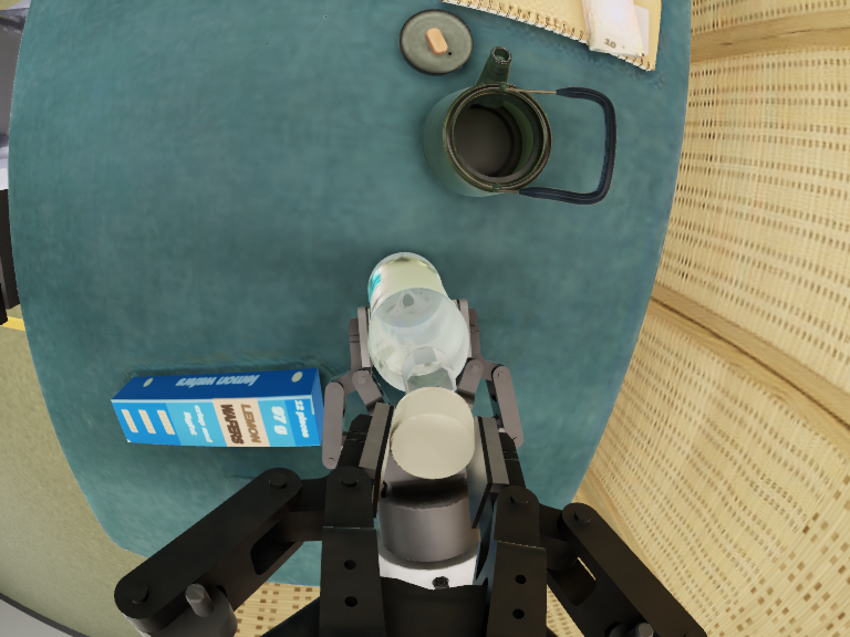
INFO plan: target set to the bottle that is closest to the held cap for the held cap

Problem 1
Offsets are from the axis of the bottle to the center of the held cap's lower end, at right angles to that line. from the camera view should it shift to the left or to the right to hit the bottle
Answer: to the right
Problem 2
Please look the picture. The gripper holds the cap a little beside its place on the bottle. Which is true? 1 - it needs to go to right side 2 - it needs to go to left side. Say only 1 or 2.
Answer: 1
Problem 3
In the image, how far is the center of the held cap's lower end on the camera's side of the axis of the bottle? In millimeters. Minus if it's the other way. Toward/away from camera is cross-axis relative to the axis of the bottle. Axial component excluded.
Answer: 4.8
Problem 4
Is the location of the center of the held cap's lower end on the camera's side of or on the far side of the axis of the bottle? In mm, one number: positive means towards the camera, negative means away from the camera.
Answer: 4.8
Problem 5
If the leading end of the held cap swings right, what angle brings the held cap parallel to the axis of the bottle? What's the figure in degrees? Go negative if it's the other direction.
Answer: -9
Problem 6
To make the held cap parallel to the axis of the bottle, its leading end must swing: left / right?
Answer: left
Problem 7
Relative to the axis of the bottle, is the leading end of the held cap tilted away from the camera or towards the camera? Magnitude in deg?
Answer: 3° away
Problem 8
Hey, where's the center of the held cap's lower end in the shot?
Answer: (432, 419)
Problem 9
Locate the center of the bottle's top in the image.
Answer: (430, 385)
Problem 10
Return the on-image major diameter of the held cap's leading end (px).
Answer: 77
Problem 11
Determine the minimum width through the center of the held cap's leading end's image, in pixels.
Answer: 62
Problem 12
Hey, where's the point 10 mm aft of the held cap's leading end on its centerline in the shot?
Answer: (432, 434)
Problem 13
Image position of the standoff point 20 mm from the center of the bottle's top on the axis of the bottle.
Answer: (437, 409)
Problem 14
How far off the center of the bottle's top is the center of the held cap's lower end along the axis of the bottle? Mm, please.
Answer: 32.1 mm
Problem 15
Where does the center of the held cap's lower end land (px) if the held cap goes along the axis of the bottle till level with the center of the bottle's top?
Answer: (422, 378)
